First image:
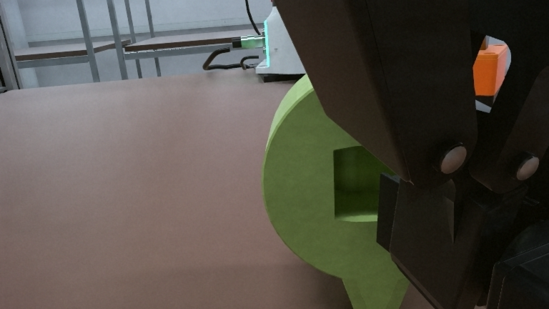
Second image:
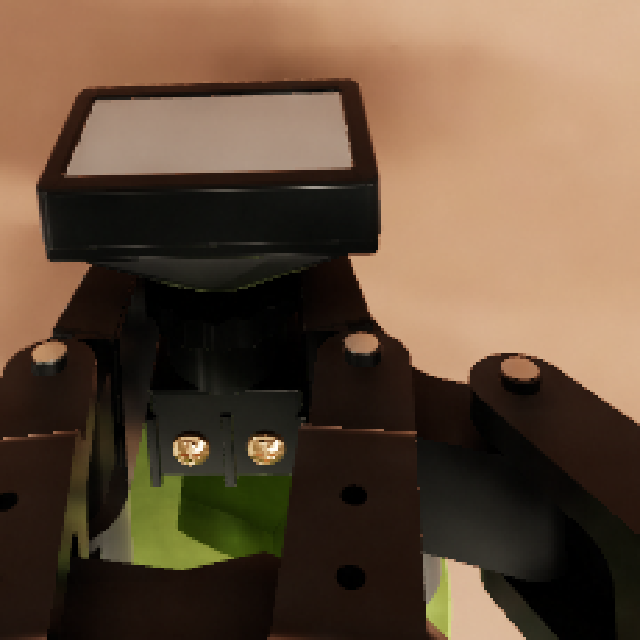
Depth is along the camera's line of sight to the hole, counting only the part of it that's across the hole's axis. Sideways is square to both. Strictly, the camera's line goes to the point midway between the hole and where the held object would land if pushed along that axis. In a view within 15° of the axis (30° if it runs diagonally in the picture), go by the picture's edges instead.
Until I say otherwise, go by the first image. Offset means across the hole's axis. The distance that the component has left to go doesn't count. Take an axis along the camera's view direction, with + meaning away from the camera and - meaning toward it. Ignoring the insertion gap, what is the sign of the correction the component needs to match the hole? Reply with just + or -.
-
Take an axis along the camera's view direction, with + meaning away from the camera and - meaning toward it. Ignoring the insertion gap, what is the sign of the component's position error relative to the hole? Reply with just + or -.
+
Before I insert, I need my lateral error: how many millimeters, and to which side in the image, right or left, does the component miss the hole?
7.4 mm, right
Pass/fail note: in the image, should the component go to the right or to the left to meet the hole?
To the left
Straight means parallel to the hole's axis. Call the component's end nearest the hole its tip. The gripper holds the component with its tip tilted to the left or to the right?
The tip is tilted to the left.
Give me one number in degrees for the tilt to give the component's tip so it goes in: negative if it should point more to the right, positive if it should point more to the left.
-22°
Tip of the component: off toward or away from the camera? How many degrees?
Toward, 16°
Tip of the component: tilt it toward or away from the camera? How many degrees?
Away, 16°
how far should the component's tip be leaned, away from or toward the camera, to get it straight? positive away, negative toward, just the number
+16°
